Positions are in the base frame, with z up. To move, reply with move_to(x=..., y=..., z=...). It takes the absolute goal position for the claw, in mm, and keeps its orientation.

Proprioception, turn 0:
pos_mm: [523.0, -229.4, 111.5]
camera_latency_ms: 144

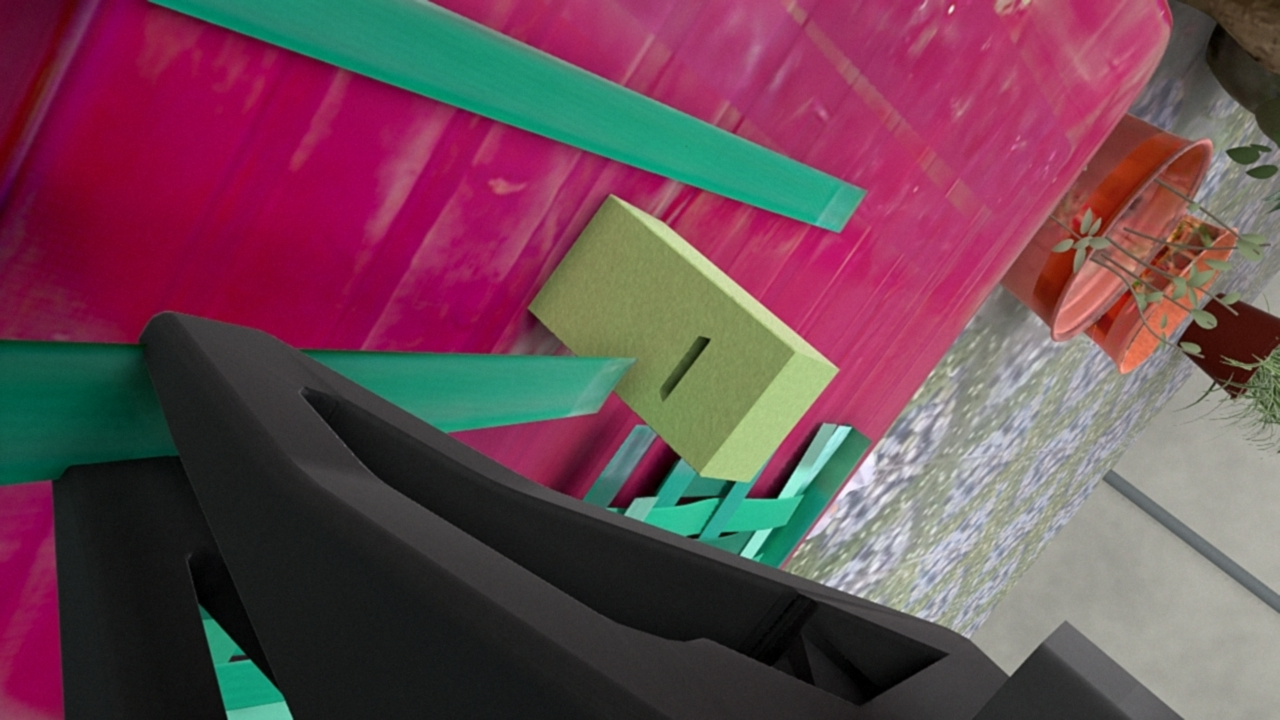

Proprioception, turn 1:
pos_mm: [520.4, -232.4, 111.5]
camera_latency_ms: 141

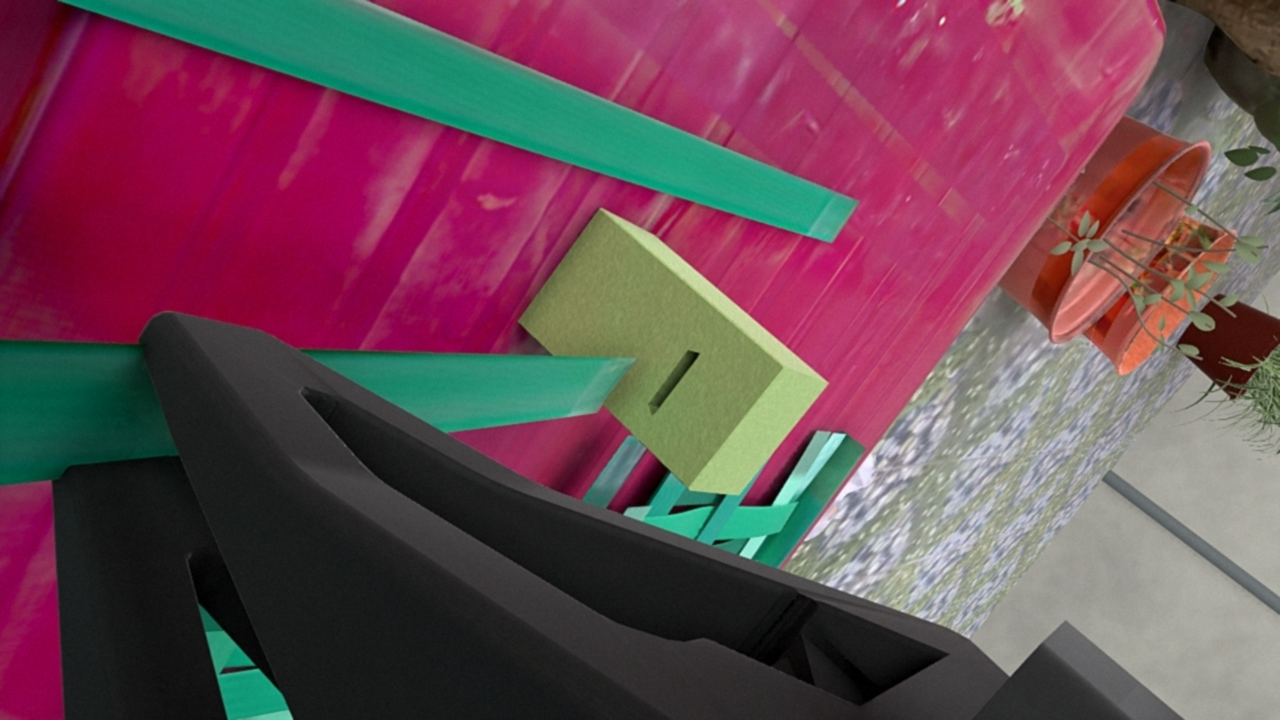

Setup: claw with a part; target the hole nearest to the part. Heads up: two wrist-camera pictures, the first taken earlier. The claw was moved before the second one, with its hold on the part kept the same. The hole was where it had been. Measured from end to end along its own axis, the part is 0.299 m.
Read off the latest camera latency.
141 ms
